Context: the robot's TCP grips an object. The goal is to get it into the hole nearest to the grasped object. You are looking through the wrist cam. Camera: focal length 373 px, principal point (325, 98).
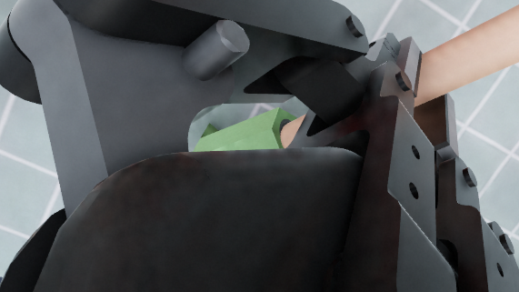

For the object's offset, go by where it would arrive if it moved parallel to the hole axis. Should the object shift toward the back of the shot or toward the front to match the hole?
Toward the back
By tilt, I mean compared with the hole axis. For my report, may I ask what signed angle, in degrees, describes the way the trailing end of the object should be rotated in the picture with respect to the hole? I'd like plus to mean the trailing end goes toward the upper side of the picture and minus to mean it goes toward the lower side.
-4.4°
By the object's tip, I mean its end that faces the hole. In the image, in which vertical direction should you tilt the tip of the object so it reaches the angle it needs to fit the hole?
Up
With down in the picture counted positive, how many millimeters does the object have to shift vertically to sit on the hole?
-1.5 mm
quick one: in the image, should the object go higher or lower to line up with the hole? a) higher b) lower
a
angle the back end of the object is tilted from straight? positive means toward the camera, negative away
+12.9°
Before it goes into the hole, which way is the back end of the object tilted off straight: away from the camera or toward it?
The back end is tilted 12.9° toward the camera.
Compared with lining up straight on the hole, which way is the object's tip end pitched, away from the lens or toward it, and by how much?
Away from the lens, 12.9°
